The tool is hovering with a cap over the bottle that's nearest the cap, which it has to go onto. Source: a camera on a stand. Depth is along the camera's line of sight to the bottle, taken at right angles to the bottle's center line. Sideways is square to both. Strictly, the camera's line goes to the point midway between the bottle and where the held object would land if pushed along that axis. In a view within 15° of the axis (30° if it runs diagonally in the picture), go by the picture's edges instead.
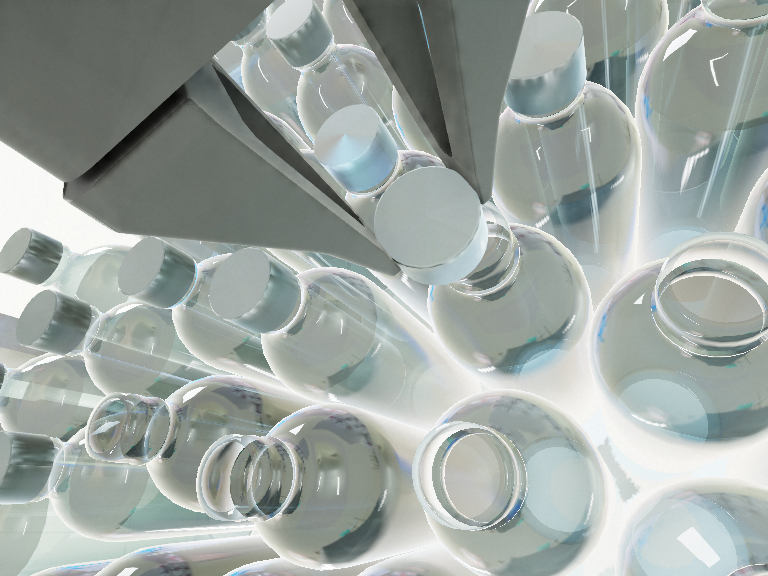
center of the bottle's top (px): (463, 232)
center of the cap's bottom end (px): (438, 238)
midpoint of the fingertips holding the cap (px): (430, 225)
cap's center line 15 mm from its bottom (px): (426, 218)
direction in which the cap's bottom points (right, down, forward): [0.31, 0.25, 0.92]
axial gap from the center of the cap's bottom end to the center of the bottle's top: 6.0 mm
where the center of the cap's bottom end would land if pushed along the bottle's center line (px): (445, 247)
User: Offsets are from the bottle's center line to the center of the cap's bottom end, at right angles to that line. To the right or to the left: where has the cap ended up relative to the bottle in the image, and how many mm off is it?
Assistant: To the left, 6.9 mm
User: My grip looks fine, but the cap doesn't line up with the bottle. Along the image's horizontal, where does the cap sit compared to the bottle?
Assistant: To the left of it.
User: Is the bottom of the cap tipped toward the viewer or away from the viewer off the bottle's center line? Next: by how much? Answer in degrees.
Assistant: away, 10.8°
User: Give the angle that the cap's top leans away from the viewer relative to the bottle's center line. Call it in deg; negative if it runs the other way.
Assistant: -10.8
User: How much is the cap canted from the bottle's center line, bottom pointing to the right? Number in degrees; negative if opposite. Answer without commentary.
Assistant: -2.7
